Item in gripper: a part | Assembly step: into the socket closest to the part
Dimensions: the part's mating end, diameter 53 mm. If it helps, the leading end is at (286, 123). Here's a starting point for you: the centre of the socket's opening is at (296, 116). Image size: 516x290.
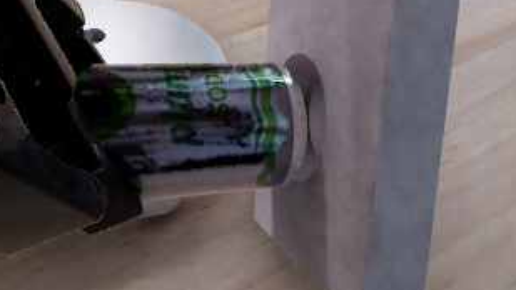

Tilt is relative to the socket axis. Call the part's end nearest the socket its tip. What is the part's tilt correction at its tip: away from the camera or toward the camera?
The tip needs 2° away from the camera.

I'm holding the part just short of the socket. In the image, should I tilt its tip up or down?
Down

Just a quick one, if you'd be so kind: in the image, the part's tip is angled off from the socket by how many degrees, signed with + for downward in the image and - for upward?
-3°

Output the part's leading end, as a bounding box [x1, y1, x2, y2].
[268, 69, 309, 176]

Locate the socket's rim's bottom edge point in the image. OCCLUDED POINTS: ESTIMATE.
(296, 180)

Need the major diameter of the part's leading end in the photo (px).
107

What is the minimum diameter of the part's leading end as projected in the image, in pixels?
40

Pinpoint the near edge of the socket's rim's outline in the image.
(326, 116)

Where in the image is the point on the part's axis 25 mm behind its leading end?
(230, 126)

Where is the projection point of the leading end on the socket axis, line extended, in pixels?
(289, 116)

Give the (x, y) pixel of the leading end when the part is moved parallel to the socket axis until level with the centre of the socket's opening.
(293, 123)
